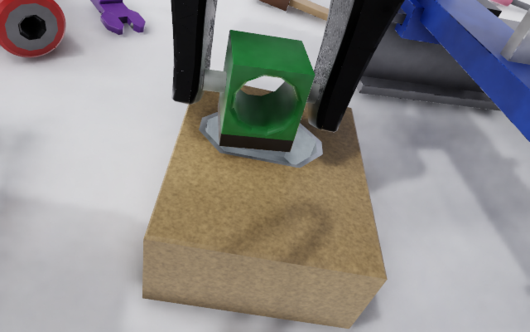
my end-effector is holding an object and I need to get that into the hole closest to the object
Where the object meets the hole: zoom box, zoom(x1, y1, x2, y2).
zoom(130, 10, 350, 230)
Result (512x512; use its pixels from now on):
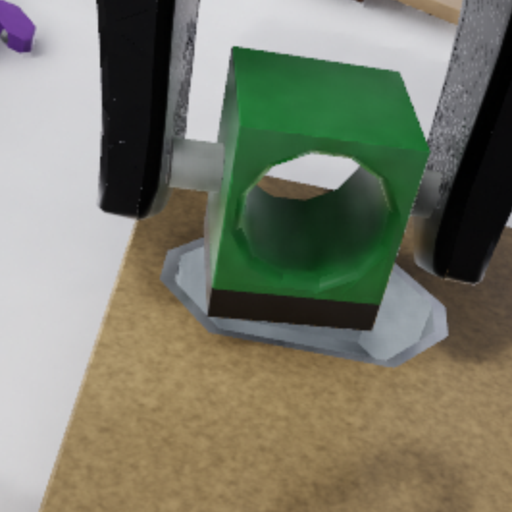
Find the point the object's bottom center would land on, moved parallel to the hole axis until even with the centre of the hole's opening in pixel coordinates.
(279, 299)
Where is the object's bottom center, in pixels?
(284, 278)
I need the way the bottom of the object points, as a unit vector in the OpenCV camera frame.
[-0.21, 0.73, 0.65]
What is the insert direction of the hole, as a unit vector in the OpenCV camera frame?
[-0.21, 0.72, 0.66]
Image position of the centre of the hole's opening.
(307, 293)
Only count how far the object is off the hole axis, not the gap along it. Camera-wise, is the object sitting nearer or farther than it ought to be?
nearer
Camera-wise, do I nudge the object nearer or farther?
farther
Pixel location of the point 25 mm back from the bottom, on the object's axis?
(323, 114)
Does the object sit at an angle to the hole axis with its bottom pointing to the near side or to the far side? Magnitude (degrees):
near side, 1 deg
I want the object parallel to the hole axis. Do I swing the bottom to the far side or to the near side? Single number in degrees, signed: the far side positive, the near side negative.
1
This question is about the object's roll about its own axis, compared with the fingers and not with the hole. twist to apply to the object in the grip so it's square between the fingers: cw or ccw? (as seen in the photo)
cw
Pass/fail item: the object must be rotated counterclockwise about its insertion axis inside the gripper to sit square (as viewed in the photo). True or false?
False
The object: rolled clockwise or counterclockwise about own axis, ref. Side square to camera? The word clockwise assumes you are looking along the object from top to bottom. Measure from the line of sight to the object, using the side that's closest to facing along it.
counterclockwise
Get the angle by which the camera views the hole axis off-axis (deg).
53 deg
